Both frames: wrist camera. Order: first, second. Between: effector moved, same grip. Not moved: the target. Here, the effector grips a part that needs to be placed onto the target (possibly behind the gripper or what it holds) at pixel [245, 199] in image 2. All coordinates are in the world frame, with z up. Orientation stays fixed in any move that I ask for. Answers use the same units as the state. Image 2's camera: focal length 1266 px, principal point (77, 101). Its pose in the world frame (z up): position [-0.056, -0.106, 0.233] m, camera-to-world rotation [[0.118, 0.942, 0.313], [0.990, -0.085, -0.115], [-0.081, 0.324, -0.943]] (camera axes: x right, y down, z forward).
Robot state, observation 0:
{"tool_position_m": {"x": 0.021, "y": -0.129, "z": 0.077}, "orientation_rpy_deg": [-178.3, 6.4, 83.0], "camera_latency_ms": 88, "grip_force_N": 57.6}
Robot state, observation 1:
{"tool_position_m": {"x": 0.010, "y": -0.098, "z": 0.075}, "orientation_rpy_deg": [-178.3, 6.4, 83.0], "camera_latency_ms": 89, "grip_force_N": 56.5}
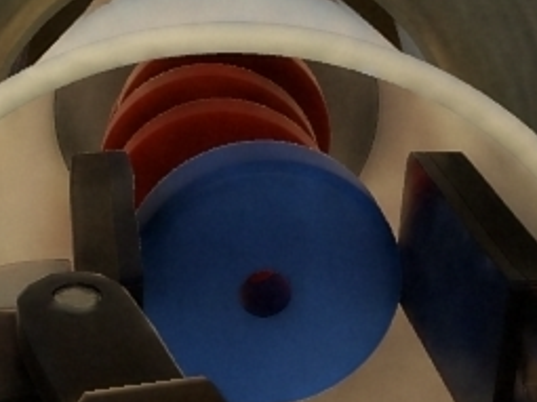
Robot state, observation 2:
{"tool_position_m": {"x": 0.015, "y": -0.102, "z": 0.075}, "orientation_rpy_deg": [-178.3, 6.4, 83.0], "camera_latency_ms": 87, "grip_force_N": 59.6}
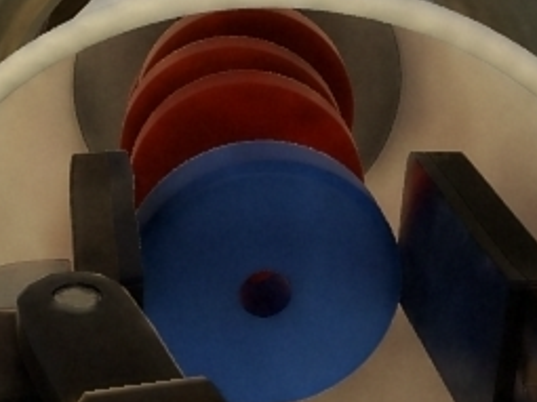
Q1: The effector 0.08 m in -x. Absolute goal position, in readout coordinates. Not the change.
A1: {"x": -0.065, "y": -0.102, "z": 0.075}
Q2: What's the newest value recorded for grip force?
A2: 59.6 N
